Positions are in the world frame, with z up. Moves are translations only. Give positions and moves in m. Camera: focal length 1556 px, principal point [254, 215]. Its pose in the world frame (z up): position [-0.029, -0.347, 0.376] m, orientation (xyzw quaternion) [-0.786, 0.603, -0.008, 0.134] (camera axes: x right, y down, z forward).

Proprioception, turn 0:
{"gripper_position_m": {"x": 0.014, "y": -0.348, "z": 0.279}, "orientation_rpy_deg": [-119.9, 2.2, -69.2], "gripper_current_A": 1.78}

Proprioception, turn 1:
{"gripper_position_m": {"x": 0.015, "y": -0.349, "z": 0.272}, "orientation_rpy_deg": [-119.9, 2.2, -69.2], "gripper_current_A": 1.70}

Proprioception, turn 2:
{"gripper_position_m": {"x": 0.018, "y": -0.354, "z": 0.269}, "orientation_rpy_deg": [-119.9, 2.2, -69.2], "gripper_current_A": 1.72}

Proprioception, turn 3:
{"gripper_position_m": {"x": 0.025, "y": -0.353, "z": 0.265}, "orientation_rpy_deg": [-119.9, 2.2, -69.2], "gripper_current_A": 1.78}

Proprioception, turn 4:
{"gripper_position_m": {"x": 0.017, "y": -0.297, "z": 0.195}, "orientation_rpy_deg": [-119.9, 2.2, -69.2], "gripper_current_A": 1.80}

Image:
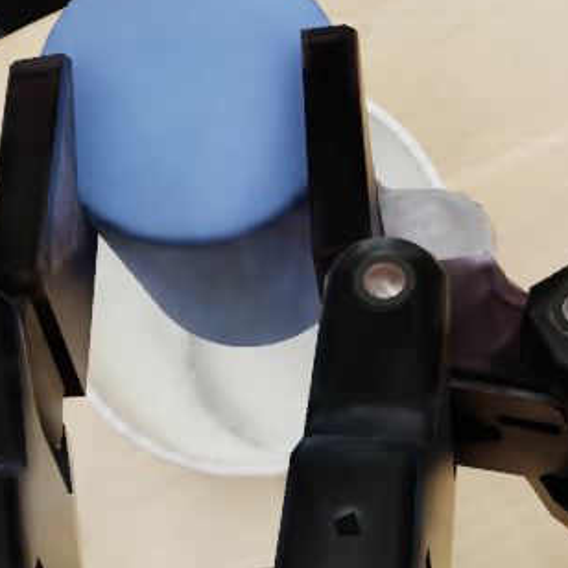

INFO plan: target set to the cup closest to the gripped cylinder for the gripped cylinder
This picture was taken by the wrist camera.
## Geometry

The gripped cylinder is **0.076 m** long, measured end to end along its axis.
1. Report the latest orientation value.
[-119.9, 2.2, -69.2]

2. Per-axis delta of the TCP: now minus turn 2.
{"x": -0.001, "y": 0.057, "z": -0.074}

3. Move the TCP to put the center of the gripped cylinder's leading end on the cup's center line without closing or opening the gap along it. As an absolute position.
{"x": 0.017, "y": -0.291, "z": 0.195}
